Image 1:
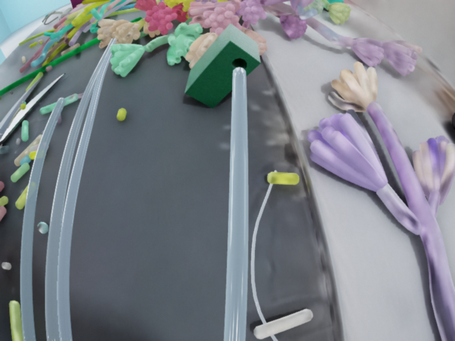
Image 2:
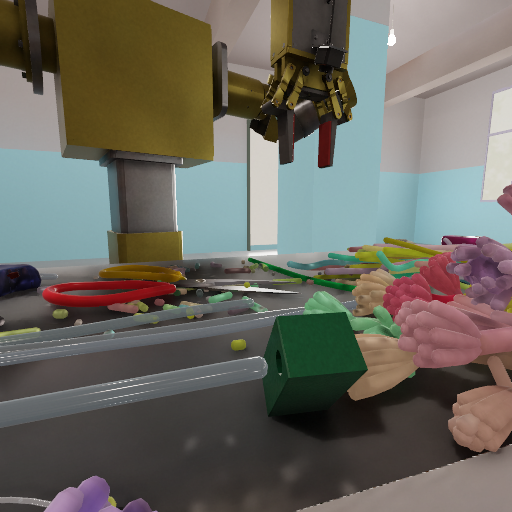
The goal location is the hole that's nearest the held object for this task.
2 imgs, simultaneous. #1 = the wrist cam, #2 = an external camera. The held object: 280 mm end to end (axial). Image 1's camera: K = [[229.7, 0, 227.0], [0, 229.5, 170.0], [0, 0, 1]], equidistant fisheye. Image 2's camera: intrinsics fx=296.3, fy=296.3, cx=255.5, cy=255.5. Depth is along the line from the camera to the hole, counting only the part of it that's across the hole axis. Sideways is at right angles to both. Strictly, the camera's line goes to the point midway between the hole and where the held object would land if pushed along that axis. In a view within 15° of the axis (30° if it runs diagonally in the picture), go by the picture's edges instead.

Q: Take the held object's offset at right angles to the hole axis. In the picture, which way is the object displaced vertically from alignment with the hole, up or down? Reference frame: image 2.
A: Down
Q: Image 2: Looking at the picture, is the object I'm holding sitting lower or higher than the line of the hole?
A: lower
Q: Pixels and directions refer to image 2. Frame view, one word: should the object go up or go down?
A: up
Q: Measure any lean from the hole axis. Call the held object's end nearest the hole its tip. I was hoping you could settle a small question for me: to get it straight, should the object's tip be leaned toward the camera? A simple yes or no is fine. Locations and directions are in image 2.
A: No
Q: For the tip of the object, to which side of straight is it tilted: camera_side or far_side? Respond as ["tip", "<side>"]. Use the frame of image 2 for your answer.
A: ["tip", "camera_side"]
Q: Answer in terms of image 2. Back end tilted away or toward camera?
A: away
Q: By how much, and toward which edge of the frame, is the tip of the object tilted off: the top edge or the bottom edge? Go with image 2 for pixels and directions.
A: 5° toward the top edge
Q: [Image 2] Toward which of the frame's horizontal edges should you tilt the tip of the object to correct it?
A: Toward the bottom edge
